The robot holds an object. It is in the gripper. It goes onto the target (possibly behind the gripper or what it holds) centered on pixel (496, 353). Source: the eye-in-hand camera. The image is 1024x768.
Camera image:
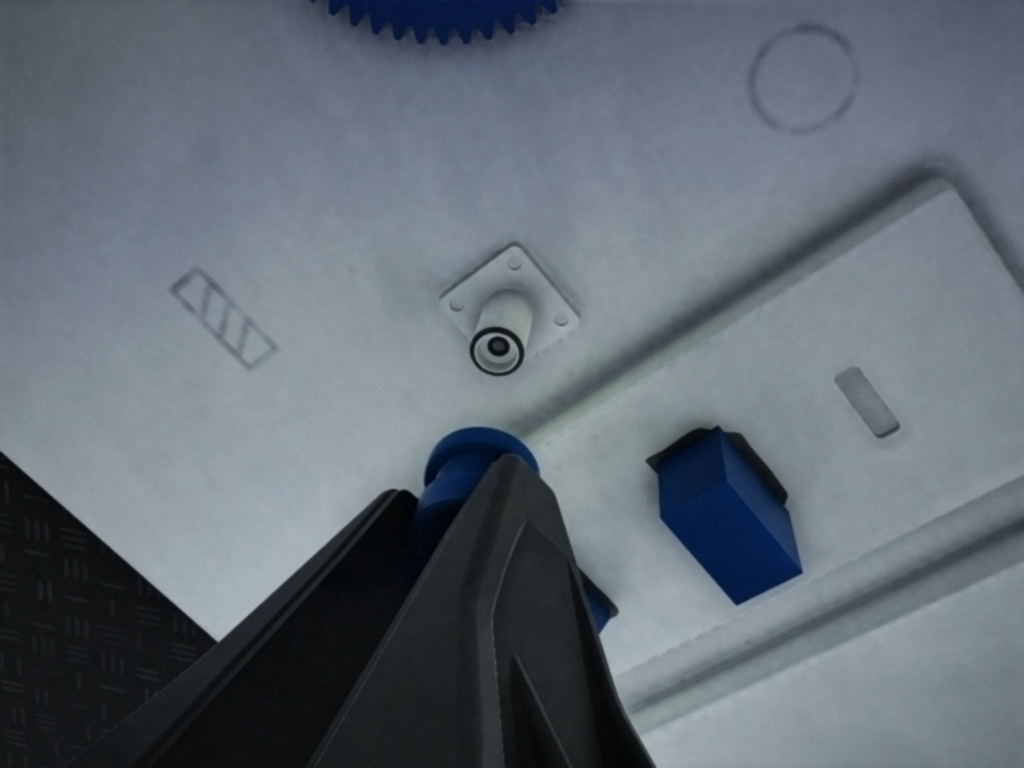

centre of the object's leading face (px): [483, 473]
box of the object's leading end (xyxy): [427, 424, 540, 519]
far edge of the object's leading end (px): [471, 516]
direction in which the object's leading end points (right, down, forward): [0.13, -0.49, 0.86]
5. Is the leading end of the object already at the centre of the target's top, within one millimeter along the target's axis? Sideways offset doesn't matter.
no
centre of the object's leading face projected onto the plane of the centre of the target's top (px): [511, 366]
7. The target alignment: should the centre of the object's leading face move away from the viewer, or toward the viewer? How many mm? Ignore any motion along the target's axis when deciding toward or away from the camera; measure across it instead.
toward, 1.5 mm
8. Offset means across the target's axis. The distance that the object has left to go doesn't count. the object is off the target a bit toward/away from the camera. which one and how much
away, 1.5 mm
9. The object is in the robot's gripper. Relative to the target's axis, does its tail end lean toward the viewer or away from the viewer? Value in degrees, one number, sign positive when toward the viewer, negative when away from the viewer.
-1
